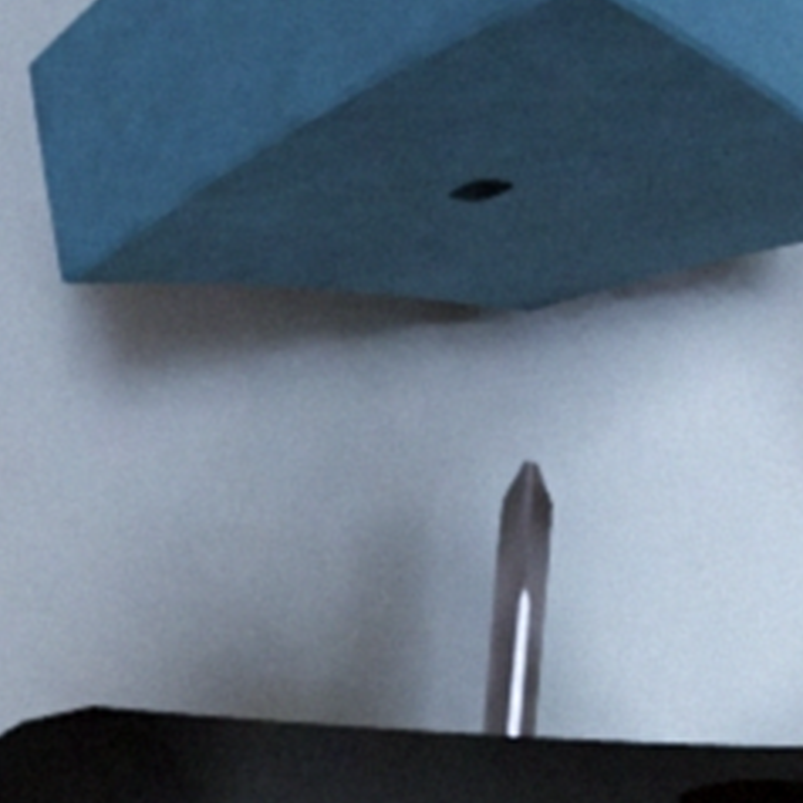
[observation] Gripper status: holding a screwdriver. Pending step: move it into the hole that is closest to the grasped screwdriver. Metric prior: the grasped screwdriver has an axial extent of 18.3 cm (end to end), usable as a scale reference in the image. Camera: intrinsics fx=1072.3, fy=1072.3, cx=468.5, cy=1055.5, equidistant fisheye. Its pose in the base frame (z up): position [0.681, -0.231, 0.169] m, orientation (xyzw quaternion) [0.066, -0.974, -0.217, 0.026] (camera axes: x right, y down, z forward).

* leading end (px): (530, 461)
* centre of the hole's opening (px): (480, 190)
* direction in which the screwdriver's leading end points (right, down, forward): [0.07, -0.94, -0.32]
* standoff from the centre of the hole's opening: 27.3 mm
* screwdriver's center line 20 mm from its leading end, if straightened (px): (565, 664)
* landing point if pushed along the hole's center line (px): (479, 200)
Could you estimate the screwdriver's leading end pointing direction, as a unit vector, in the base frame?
[0.06, -0.99, -0.11]
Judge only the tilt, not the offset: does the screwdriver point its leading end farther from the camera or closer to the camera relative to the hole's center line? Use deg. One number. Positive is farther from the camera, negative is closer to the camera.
8
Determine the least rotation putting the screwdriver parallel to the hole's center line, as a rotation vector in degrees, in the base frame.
[-6, -2, 14]
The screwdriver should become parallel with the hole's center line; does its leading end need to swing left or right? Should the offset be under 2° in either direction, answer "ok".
left
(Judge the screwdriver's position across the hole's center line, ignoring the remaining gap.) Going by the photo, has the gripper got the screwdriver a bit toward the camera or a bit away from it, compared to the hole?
A bit away from the camera, 2.8 mm.
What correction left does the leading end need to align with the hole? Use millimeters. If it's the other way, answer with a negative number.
-0.3
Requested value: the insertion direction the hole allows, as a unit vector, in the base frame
[0.31, -0.95, 0.00]
